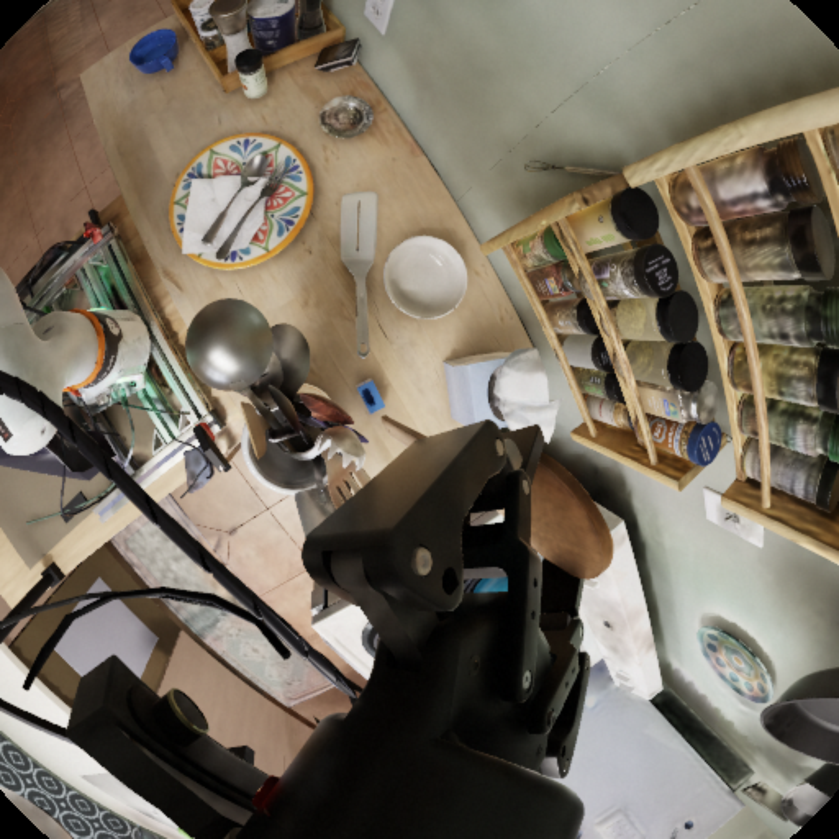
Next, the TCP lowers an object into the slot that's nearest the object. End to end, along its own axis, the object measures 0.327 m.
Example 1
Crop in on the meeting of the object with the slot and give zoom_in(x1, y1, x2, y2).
zoom_in(310, 340, 480, 510)
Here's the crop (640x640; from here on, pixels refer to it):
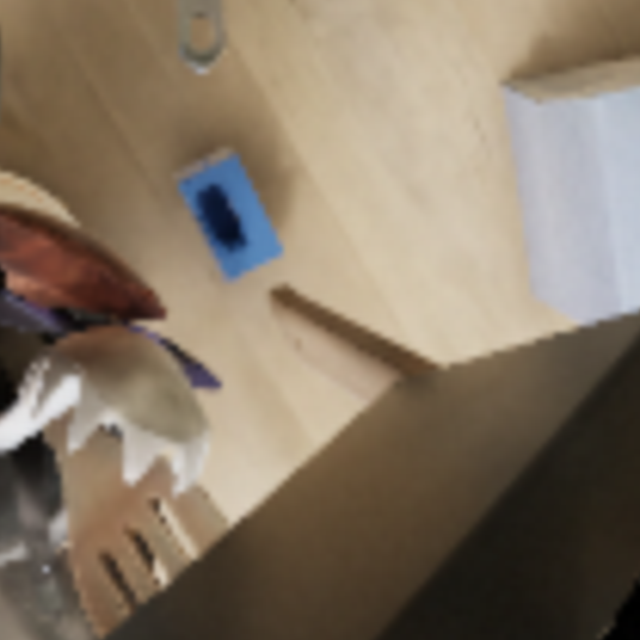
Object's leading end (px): (290, 323)
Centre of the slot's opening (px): (222, 219)
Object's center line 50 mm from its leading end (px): (336, 349)
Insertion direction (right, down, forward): [-0.22, -0.20, 0.95]
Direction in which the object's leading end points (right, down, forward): [-0.32, -0.12, 0.94]
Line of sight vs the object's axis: 16°
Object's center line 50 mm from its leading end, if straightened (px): (317, 363)
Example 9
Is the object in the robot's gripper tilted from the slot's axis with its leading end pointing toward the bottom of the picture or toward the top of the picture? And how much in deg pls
Down, 4°
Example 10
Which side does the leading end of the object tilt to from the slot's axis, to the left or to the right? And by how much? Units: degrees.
Left, 6°
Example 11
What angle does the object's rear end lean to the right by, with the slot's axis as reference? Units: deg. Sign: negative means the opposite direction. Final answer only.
6
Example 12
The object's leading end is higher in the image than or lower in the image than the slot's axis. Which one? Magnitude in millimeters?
Hard to tell from this view: probably between 9.0 mm higher and 3.0 mm lower. A closer look or another angle would help.
